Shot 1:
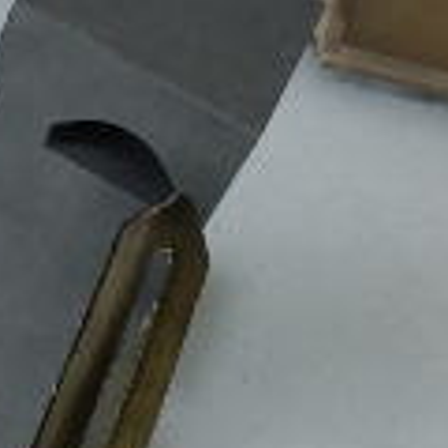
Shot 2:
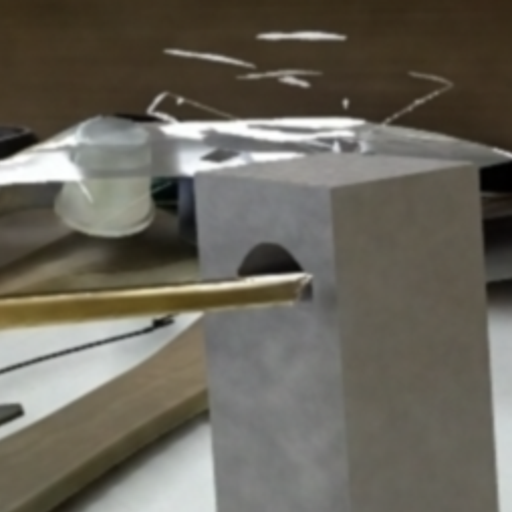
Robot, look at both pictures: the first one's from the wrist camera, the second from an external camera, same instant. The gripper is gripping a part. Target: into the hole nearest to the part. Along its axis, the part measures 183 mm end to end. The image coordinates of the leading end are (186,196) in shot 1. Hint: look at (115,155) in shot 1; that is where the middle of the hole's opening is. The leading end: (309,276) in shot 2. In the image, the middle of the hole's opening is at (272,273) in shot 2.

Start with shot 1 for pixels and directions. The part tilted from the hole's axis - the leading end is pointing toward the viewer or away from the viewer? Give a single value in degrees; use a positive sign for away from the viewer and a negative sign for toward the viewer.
4

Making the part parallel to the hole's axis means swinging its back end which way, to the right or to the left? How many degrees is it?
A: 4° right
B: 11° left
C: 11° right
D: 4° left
D

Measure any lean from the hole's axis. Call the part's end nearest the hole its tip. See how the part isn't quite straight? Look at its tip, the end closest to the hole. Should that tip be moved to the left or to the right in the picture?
Right

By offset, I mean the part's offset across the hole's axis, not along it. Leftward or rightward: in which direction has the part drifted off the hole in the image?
Rightward

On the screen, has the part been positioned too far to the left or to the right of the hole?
It has been positioned too far to the right.
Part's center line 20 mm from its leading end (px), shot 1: (134,326)
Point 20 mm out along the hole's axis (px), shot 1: (42,284)
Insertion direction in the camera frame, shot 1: [0.41, -0.74, 0.53]
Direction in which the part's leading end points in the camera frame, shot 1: [0.33, -0.74, 0.59]
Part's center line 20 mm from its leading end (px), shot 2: (164,297)
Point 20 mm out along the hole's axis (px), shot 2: (125,304)
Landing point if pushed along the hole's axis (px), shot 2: (317,274)
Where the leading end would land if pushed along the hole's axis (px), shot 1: (189,189)
